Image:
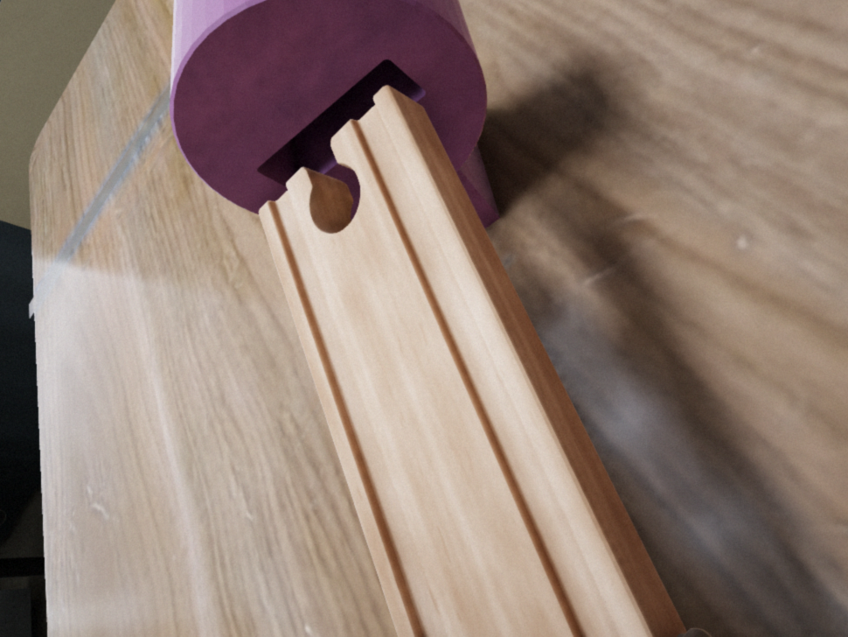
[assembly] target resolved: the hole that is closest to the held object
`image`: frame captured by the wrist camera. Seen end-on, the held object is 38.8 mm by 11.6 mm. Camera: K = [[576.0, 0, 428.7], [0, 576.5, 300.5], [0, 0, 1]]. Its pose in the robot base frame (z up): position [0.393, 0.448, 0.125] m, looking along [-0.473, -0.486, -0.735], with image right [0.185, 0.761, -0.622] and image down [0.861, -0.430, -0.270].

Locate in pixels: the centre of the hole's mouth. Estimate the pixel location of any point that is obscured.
(337, 133)
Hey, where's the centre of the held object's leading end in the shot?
(336, 159)
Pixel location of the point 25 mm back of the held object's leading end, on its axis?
(379, 264)
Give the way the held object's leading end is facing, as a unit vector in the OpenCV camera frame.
[-0.37, -0.85, 0.36]
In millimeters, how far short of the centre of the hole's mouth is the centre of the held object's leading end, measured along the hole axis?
10.2 mm
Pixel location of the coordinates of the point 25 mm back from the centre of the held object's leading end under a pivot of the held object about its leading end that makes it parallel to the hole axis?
(351, 264)
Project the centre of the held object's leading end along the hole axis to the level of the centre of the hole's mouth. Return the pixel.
(331, 122)
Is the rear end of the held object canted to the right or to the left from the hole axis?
right
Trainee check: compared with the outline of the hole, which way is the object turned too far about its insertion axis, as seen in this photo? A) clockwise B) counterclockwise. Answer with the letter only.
B
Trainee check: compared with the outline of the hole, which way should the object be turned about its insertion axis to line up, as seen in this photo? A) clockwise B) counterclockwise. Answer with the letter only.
A
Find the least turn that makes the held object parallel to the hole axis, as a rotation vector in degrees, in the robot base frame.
[0, -11, -5]
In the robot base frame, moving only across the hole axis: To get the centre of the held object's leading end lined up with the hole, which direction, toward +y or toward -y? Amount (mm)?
1.3 mm -y
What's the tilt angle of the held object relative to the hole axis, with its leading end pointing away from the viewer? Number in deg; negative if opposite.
-5
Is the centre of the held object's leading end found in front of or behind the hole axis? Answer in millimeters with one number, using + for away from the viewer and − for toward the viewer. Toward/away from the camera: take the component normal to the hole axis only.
-3.1
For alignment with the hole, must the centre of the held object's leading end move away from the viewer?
yes
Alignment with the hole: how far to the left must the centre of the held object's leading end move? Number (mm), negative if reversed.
-1.1
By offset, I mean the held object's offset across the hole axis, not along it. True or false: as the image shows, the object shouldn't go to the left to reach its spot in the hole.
True
